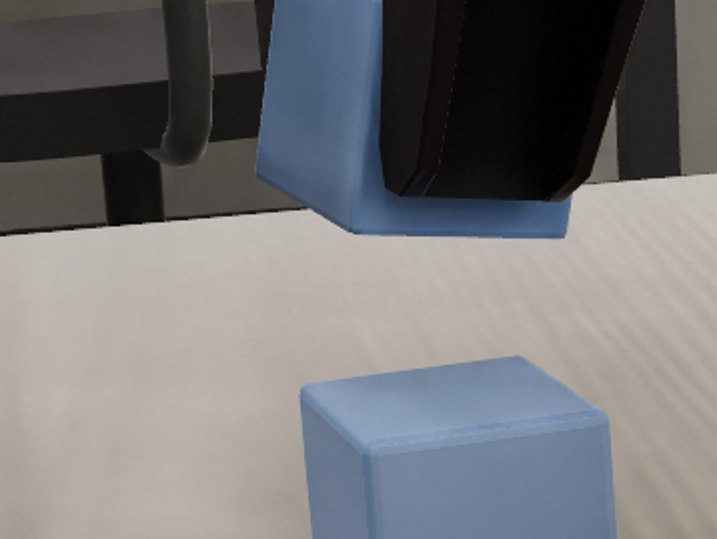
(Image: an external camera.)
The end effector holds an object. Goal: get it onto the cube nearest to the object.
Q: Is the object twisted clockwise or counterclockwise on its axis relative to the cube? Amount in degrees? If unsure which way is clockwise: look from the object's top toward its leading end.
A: Counterclockwise, 9°
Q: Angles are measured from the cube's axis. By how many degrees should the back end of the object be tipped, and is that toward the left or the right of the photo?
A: 11°, toward the left.
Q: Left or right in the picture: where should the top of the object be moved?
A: Left
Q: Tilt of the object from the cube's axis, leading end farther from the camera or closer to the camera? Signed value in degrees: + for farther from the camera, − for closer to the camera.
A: 1
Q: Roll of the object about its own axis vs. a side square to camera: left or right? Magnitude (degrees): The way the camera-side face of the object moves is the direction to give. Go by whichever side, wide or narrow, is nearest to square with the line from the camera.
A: Right, 27°
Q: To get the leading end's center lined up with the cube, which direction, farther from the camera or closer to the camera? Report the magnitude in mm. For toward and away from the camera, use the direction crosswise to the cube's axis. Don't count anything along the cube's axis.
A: Closer, 15.0 mm
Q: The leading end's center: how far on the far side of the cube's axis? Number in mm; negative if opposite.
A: 15.0
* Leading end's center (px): (407, 206)
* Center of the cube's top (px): (448, 395)
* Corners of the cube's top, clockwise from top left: (295, 381), (526, 350), (611, 409), (362, 444)
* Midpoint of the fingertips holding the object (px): (408, 164)
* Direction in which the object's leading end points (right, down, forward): [-0.13, 0.95, 0.27]
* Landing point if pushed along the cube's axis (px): (417, 364)
